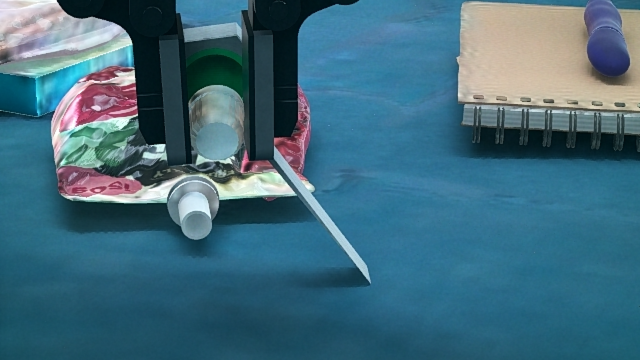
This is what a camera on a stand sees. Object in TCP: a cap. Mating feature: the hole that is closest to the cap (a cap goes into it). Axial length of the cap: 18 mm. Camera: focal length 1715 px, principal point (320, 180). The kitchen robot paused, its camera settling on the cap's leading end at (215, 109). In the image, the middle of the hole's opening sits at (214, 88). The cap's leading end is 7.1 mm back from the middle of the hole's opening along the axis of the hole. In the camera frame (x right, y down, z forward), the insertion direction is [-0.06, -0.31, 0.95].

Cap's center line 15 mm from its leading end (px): (216, 136)
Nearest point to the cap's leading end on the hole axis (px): (214, 95)
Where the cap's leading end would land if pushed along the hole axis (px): (215, 102)
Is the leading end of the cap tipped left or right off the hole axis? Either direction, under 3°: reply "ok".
ok
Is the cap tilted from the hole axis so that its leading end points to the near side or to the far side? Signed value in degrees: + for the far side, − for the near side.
-13
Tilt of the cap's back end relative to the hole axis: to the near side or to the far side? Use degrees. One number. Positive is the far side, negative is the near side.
13
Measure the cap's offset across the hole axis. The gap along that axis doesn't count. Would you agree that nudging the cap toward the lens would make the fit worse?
No
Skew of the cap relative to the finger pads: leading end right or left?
Right
